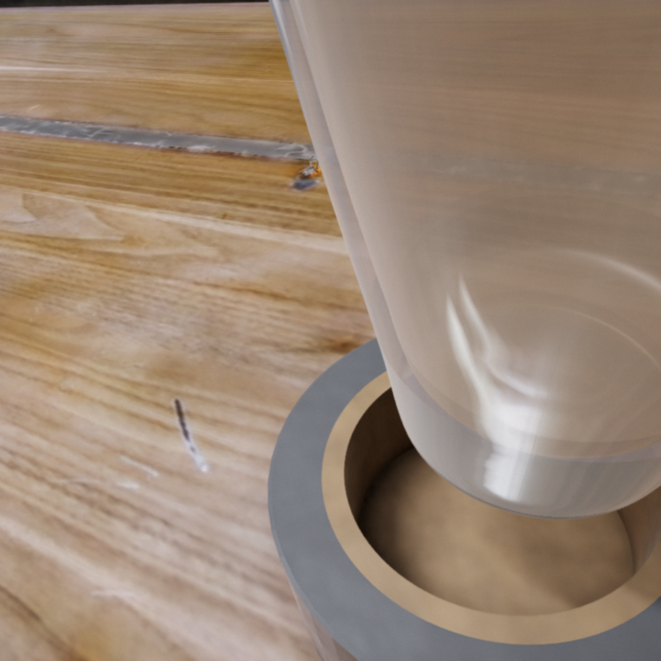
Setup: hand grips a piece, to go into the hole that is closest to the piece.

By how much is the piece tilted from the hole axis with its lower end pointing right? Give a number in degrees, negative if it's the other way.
-3
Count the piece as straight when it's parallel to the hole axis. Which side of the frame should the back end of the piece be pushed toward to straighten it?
Left
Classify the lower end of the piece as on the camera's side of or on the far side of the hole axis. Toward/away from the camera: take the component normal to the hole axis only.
far side
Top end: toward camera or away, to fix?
away
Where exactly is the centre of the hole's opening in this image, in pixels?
x=494, y=465
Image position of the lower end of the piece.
x=532, y=398
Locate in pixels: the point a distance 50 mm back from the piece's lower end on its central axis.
x=583, y=216
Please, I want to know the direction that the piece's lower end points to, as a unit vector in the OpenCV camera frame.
[0.14, 0.62, 0.77]
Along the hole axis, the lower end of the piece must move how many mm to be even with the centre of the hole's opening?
15.6 mm
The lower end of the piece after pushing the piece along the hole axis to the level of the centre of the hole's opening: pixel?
x=525, y=441
